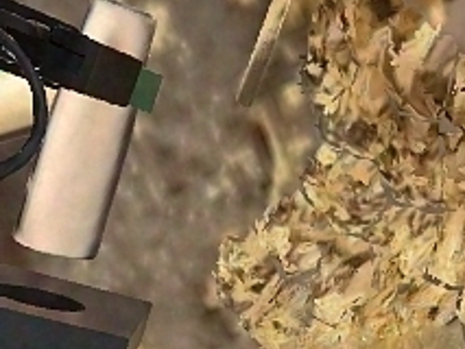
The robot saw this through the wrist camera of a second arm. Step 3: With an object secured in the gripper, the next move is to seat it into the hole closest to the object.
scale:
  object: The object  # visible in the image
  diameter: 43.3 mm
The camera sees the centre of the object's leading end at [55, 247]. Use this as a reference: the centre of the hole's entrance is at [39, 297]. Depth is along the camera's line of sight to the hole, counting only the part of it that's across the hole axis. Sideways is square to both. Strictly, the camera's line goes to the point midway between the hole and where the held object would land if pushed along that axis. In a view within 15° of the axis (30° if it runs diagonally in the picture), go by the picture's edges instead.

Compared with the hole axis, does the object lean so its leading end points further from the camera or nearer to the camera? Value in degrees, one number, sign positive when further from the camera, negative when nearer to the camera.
3

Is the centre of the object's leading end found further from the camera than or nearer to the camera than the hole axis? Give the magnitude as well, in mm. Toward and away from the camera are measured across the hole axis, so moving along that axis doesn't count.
Hard to tell from this view: somewhere between 12.0 mm nearer and 13.0 mm further. A closer look or another angle would help.

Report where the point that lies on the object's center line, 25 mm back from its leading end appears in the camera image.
[66, 208]

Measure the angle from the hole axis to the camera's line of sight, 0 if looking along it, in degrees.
77°

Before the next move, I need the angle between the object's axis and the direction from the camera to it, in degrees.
77°

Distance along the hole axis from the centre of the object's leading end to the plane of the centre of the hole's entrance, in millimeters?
32.5 mm

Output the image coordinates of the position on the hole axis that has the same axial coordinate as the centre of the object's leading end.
[53, 247]

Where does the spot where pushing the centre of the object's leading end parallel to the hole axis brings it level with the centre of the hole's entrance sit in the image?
[40, 298]
